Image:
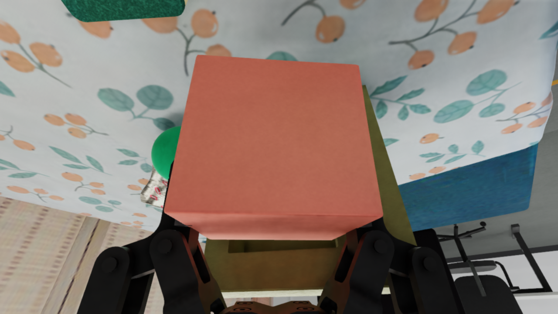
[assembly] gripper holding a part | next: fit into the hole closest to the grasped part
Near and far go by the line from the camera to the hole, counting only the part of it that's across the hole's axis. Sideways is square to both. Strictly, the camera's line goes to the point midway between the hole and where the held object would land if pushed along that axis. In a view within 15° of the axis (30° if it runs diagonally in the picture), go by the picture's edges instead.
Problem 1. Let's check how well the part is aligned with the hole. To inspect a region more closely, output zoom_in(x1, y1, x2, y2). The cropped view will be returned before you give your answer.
zoom_in(160, 64, 410, 314)
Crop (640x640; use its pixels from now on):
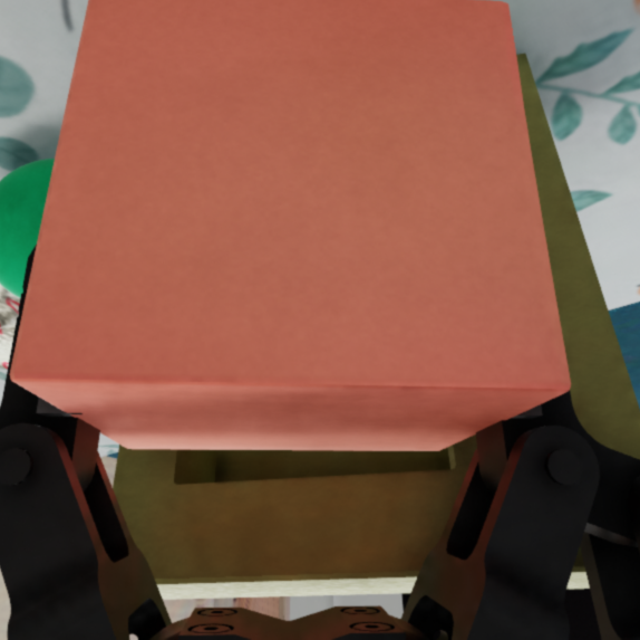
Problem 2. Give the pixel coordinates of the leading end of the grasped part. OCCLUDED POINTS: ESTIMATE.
(287, 306)
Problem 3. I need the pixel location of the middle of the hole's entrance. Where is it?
(308, 350)
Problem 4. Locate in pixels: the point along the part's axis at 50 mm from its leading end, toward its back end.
(302, 212)
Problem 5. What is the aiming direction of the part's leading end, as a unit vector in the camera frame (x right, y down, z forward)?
[-0.08, 0.43, 0.90]
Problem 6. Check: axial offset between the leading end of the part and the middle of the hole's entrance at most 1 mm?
No
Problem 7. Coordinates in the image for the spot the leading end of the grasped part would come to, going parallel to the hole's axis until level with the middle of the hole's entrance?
(307, 350)
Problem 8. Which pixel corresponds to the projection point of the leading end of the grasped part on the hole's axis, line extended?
(288, 307)
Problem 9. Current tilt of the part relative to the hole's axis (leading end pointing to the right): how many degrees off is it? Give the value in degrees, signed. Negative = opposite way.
-10.5
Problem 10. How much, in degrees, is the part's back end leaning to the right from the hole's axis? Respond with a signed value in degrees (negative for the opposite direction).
10.5
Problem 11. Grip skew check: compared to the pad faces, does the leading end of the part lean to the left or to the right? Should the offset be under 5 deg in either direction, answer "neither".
neither
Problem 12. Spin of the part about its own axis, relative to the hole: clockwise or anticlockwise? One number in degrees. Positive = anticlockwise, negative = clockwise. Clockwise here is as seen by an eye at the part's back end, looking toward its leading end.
-0.9
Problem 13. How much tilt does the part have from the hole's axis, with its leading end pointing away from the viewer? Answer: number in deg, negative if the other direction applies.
13.9
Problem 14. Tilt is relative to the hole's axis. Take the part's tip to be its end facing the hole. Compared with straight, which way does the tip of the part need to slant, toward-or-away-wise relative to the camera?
Toward the camera
